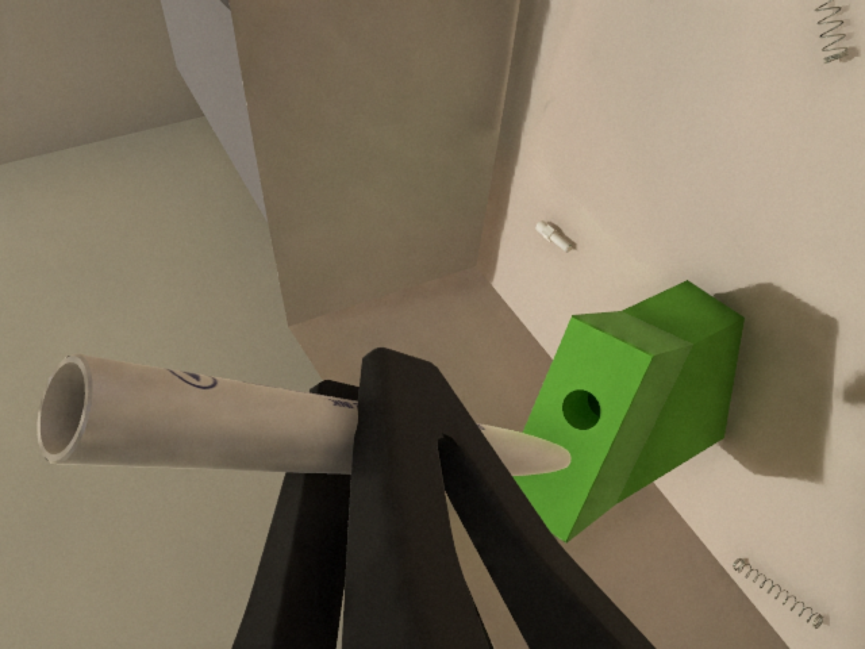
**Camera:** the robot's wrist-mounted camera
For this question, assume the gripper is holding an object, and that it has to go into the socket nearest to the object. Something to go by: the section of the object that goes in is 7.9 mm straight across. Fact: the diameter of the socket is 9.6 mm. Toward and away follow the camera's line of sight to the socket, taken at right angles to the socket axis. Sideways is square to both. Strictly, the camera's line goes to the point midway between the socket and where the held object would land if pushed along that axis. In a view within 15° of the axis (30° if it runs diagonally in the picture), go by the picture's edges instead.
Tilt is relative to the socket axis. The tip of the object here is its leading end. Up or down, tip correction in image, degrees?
Up 14°
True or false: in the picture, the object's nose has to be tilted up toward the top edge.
True
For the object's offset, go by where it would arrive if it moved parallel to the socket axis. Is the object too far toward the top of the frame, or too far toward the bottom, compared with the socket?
Too far toward the bottom
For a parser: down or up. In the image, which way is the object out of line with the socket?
down
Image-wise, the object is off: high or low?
Low
